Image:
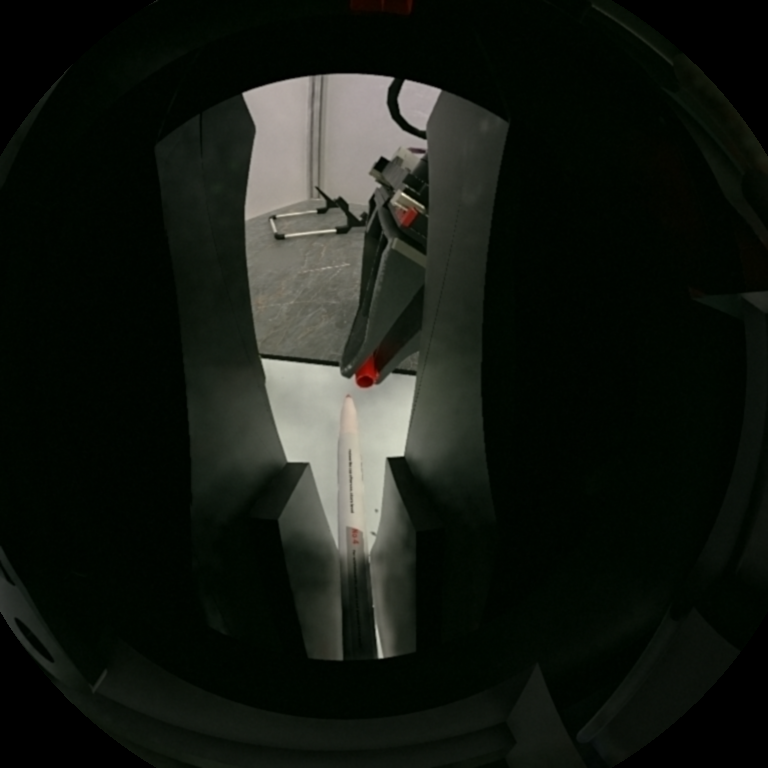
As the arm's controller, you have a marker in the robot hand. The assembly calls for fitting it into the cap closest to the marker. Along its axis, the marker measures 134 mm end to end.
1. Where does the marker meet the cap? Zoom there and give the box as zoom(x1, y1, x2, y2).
zoom(300, 350, 400, 450)
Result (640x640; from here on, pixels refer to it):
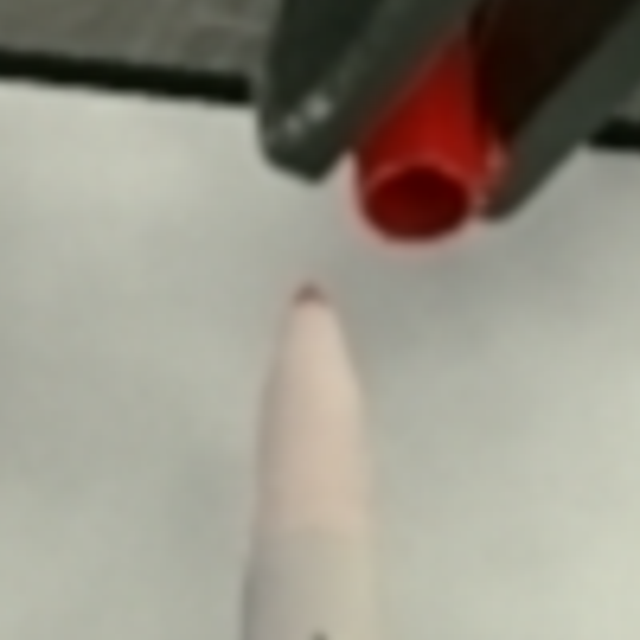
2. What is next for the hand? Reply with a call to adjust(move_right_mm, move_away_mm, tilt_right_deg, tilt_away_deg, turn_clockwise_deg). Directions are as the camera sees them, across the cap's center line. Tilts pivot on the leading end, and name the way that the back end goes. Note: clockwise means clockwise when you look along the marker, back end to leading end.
adjust(9.3, -2.0, 0, 11, 0)
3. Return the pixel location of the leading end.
[309, 290]
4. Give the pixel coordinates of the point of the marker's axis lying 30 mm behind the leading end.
[314, 551]
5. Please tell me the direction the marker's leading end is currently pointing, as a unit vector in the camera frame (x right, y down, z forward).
[-0.10, -0.58, 0.81]
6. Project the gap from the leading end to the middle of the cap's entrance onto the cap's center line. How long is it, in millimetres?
7 mm
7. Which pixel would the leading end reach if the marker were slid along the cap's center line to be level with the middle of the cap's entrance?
[308, 224]
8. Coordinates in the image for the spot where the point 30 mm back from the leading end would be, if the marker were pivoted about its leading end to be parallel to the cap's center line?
[317, 602]
